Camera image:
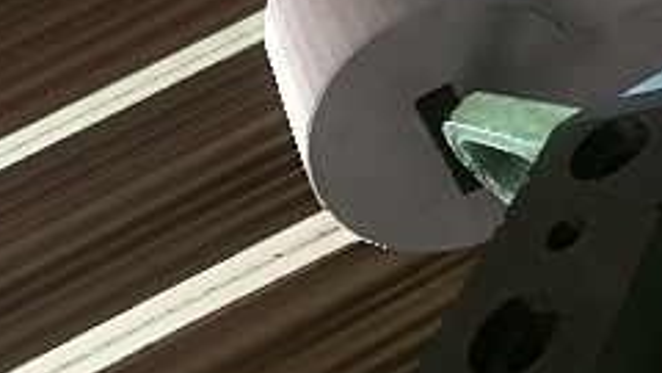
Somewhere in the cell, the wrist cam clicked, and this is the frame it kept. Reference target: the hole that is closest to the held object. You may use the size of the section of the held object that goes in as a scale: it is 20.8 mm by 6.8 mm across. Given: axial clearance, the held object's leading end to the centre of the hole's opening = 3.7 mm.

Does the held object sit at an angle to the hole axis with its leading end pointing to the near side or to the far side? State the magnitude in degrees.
Far side, 18°
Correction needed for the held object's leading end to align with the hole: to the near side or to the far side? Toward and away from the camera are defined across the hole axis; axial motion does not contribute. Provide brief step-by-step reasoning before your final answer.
Leading end at (474,146), hole at (461,141)
Gap along the axis ≈ 3.7 mm
Pushed straight in, it lands at (466,133)
Its miss has a component of 4.4 px to the near side
Scale that way ≈ 4.89 px/mm
Offset = 4.4 / 4.89 = 0.9 mm
=> Far side
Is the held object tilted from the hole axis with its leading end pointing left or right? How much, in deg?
Left, 20°
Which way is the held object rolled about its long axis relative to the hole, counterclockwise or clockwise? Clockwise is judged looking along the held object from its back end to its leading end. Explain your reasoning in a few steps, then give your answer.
Across its leading end, its midline runs from (460,161) to (488,131)
Matched to the hole, that would run from (458,159) to (490,133)
So it's rolled about 9° counterclockwise
=> Counterclockwise
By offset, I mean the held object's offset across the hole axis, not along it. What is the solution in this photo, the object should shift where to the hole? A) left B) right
A
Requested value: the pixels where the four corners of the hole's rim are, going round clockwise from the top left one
(410,102), (459,77), (505,174), (463,197)
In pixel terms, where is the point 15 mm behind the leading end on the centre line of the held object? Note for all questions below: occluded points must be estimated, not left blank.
(525,161)
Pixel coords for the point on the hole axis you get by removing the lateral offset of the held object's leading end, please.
(469,154)
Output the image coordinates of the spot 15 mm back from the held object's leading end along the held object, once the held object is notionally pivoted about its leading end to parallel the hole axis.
(508,205)
